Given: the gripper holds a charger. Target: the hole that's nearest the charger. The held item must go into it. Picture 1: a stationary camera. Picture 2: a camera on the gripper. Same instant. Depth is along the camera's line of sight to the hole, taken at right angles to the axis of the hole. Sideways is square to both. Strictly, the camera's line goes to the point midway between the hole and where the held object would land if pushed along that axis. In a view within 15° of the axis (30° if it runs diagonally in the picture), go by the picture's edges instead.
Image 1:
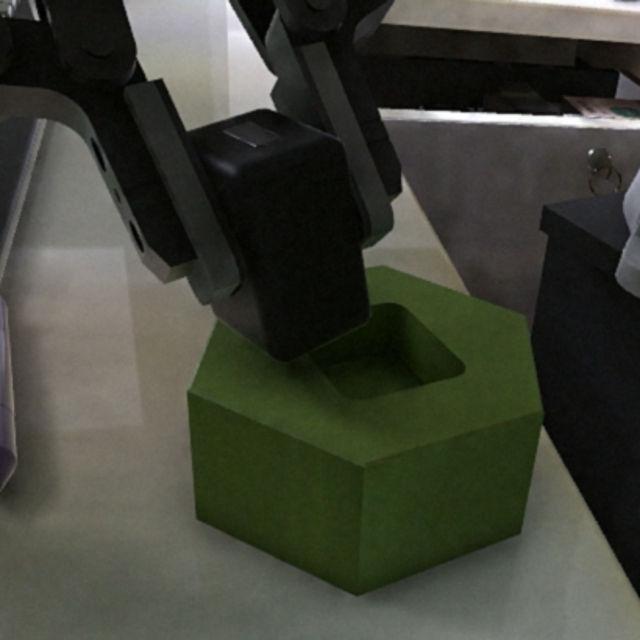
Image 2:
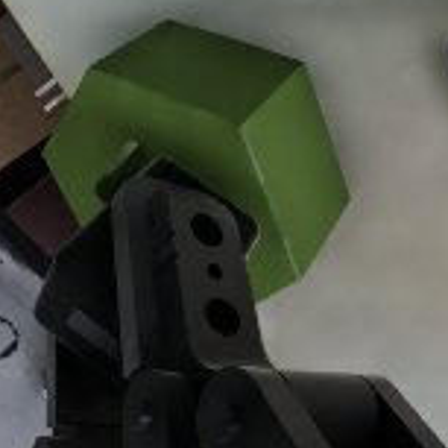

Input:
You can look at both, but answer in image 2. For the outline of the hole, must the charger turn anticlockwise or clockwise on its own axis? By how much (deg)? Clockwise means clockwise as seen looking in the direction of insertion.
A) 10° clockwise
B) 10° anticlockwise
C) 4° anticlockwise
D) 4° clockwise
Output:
A

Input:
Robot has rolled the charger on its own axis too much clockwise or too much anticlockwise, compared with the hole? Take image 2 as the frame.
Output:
anticlockwise

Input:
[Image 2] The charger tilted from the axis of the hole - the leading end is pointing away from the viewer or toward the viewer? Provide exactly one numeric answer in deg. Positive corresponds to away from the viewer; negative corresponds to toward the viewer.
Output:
10

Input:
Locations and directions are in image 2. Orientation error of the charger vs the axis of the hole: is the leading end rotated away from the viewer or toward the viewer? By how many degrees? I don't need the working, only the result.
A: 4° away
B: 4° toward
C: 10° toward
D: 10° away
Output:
D

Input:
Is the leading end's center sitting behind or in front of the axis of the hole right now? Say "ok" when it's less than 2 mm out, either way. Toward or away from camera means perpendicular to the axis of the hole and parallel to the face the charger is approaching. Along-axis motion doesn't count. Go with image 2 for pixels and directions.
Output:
in front

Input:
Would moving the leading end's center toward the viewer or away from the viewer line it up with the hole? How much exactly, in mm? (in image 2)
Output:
away, 16.0 mm

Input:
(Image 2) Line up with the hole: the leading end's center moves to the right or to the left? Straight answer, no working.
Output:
left

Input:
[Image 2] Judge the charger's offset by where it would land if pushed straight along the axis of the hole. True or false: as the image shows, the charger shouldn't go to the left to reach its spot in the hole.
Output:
False

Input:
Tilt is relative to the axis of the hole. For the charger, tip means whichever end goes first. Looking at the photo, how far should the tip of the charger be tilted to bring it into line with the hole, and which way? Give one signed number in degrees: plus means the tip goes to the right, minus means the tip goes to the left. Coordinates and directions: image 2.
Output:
3°
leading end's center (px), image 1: (293, 322)
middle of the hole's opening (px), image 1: (375, 346)
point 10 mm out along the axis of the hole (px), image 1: (378, 307)
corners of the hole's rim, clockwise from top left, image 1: (280, 322), (398, 300), (473, 372), (348, 404)
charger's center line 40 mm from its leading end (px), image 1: (255, 143)
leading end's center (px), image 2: (193, 218)
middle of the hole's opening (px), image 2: (156, 212)
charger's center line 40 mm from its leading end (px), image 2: (102, 330)
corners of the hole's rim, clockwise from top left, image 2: (131, 134), (233, 236), (177, 278), (90, 190)
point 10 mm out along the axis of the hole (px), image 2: (133, 234)
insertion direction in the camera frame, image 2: [0.58, -0.49, 0.65]
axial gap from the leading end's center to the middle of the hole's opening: 5.7 mm
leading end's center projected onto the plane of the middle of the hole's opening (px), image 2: (206, 204)
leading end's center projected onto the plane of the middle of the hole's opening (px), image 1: (293, 345)

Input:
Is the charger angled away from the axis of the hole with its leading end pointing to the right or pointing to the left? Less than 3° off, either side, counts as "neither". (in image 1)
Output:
right

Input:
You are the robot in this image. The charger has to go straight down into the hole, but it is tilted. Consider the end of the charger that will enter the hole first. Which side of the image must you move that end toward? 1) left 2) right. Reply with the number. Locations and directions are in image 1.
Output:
1

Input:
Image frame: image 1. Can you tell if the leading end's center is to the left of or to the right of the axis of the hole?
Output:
left
